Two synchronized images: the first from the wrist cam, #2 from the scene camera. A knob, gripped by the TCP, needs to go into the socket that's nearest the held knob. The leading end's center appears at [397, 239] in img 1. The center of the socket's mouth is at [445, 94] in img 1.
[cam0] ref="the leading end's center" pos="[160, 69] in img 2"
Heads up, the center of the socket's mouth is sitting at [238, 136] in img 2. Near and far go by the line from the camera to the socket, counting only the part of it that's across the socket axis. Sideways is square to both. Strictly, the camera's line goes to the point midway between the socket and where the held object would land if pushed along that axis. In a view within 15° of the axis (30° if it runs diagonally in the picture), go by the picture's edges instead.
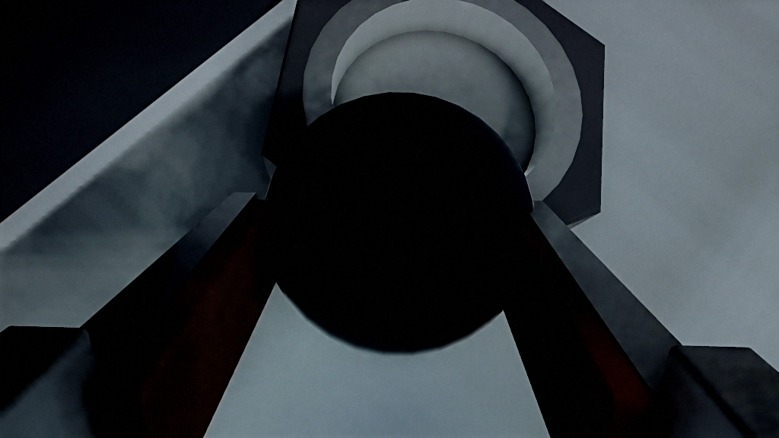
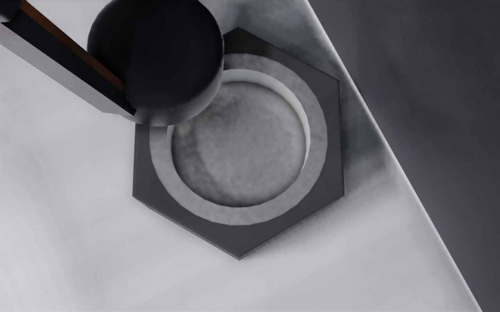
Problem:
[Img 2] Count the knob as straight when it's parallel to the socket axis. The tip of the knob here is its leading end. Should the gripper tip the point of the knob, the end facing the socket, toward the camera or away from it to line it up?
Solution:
Away from it
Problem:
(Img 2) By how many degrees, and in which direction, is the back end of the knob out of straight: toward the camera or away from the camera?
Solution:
4°, away from the camera
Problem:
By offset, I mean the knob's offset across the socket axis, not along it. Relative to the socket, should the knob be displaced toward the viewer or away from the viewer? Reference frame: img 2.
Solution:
Toward the viewer
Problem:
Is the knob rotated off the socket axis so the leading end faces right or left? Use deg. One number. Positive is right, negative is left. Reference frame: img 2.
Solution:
-4
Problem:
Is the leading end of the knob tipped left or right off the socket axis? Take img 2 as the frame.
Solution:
Left
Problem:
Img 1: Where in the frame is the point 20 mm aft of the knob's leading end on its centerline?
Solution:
[399, 206]
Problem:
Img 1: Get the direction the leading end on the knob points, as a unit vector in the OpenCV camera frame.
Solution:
[0.00, 0.29, 0.96]
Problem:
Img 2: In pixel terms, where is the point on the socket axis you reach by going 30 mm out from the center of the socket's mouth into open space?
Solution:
[238, 109]
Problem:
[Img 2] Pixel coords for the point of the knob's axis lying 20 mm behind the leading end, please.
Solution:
[154, 40]
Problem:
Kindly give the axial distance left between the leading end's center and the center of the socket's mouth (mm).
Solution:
4.3 mm
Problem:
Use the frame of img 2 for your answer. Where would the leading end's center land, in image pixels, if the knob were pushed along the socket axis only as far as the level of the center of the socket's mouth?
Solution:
[161, 73]
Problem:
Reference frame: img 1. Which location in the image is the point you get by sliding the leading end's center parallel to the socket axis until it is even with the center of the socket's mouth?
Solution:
[394, 244]
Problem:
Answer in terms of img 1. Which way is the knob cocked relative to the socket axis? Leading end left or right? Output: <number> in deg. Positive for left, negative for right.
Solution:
-6
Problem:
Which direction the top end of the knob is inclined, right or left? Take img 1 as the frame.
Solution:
It is inclined to the left.
